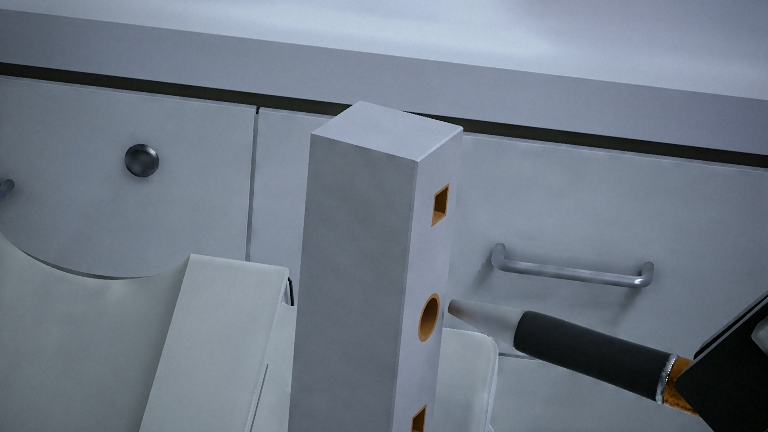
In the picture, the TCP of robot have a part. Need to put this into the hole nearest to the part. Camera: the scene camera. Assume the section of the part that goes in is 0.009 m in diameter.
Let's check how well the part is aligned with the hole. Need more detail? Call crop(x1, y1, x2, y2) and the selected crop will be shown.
crop(370, 240, 550, 420)
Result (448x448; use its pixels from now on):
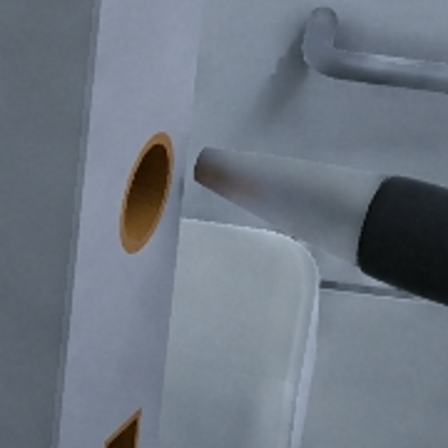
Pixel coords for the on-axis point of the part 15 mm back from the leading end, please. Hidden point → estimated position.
(344, 212)
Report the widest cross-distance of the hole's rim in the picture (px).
103 px
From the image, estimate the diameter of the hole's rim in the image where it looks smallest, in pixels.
35 px
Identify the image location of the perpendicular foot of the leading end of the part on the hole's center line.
(160, 196)
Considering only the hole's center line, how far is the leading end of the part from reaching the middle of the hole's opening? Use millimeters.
1.4 mm
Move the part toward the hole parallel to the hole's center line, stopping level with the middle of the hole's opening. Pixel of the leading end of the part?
(186, 160)
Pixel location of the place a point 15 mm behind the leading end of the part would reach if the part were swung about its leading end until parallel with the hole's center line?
(344, 204)
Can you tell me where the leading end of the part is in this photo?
(200, 164)
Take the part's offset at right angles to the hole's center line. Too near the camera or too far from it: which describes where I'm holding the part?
Too far from it.
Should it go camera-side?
Yes.
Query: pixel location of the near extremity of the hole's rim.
(129, 188)
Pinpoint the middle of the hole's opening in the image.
(146, 192)
